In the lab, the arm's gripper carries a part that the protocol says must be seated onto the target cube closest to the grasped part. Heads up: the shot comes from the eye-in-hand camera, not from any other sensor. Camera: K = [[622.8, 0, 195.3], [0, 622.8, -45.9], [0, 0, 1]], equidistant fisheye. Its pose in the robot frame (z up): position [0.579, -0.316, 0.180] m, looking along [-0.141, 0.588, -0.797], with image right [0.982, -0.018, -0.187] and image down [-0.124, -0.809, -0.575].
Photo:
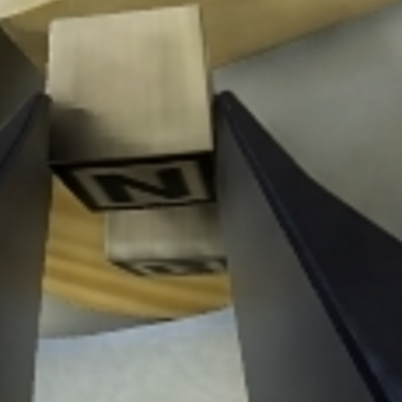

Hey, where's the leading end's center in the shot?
(153, 144)
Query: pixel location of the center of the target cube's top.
(164, 199)
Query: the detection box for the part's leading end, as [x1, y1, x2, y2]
[89, 78, 226, 213]
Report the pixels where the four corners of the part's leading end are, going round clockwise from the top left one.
(89, 91), (213, 78), (226, 202), (89, 213)
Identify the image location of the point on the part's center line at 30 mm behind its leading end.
(127, 81)
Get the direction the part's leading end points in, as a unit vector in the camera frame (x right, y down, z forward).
[0.09, 0.63, 0.77]
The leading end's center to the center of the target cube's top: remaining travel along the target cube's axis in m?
Unclear from this far: about 0.008 to 0.024 m. A closer look would settle it.
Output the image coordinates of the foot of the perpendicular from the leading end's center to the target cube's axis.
(149, 185)
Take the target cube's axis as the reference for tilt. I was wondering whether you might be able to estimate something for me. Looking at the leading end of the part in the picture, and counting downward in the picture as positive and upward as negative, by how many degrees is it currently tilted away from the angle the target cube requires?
+4°
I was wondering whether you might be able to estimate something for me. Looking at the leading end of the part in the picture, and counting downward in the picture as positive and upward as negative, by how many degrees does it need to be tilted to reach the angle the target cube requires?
-4°
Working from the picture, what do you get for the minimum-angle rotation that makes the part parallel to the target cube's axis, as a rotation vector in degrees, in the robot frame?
[3, -5, 0]
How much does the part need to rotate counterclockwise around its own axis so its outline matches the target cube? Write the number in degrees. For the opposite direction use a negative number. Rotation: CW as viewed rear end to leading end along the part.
-3
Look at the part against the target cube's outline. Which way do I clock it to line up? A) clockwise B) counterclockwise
A
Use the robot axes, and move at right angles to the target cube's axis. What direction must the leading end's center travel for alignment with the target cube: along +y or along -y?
-y
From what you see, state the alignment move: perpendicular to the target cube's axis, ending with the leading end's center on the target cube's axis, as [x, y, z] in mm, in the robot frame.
[-0.9, -9.2, 0.0]
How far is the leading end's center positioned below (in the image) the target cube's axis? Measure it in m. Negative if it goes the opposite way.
-0.009
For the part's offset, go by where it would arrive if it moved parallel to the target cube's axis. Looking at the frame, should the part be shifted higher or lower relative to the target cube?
Lower
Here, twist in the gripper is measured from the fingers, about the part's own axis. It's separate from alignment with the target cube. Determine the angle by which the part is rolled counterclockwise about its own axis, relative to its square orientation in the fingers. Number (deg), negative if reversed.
+1
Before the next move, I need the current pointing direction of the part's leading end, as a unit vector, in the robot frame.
[-0.09, -0.06, -0.99]
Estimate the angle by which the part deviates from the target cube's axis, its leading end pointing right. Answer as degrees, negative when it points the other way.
-5
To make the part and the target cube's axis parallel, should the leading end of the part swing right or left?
Right
